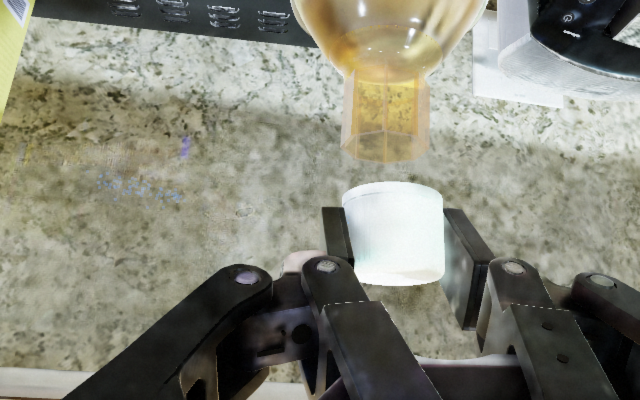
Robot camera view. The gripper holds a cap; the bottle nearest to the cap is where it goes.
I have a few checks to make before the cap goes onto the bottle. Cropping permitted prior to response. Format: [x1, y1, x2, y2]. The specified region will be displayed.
[280, 110, 540, 370]
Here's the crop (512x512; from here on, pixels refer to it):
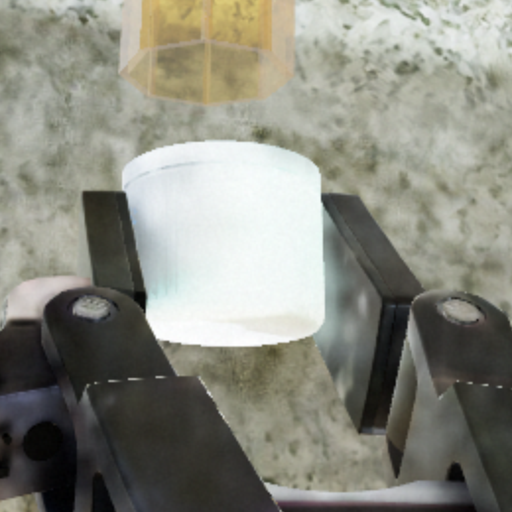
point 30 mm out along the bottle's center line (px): [200, 265]
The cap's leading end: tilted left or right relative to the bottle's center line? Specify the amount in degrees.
0.5 deg left
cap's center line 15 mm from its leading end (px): [218, 266]
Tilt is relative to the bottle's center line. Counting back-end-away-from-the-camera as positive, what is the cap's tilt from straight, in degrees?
-3.9 degrees
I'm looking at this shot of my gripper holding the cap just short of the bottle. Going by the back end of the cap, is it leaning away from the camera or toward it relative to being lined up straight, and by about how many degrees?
Toward the camera, 3.9°
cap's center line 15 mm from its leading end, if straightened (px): [217, 267]
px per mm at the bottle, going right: 6.5
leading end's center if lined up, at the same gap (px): [203, 152]
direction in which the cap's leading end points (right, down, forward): [0.06, -0.93, 0.36]
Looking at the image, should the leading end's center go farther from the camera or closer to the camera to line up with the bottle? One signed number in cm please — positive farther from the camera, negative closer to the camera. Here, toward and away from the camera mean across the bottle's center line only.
-1.2
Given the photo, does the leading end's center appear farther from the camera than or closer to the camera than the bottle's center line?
farther
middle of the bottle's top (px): [205, 76]
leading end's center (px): [219, 177]
